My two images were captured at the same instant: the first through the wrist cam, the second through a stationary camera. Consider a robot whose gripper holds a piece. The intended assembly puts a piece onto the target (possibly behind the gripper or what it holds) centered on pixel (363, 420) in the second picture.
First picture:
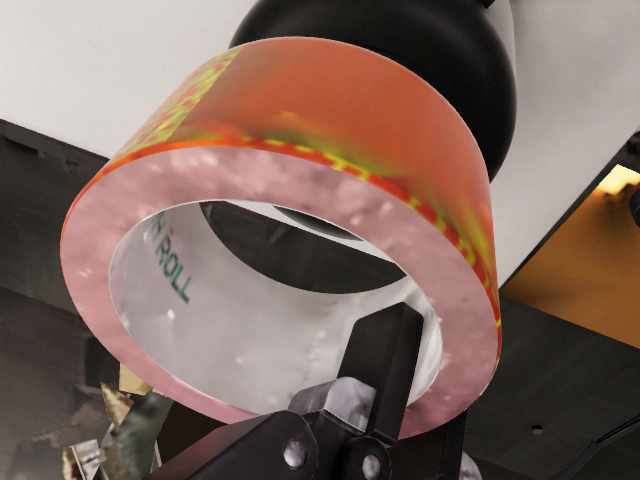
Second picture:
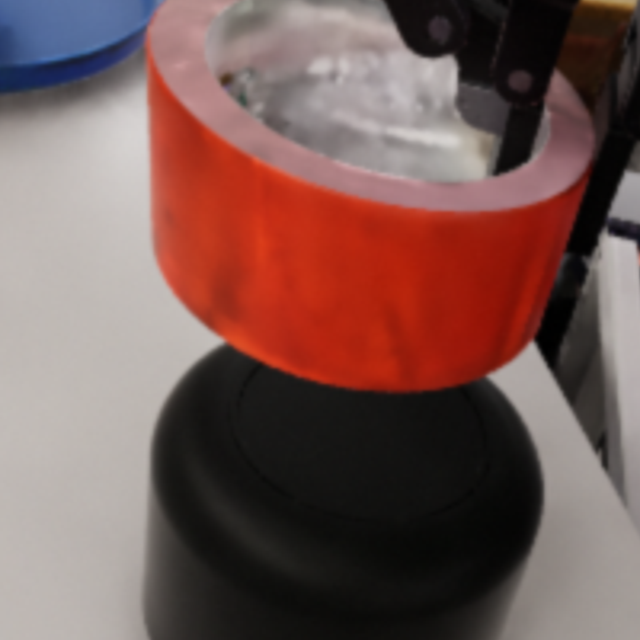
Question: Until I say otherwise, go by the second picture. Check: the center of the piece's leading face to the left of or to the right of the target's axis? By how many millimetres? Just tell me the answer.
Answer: Left, 8.9 mm
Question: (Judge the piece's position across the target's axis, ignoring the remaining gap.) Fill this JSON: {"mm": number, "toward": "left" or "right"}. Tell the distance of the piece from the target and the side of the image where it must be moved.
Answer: {"mm": 8.9, "toward": "right"}
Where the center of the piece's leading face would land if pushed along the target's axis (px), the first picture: (343, 122)
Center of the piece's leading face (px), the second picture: (357, 261)
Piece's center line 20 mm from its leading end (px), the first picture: (299, 250)
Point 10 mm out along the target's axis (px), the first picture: (347, 160)
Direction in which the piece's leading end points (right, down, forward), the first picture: [0.20, -0.65, 0.73]
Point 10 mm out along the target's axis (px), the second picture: (367, 396)
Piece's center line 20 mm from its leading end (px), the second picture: (367, 193)
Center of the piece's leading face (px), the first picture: (315, 205)
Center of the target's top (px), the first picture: (351, 146)
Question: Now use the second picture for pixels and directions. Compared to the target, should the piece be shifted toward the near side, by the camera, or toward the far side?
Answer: Toward the near side, 5.3 mm.
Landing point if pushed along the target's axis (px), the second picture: (334, 402)
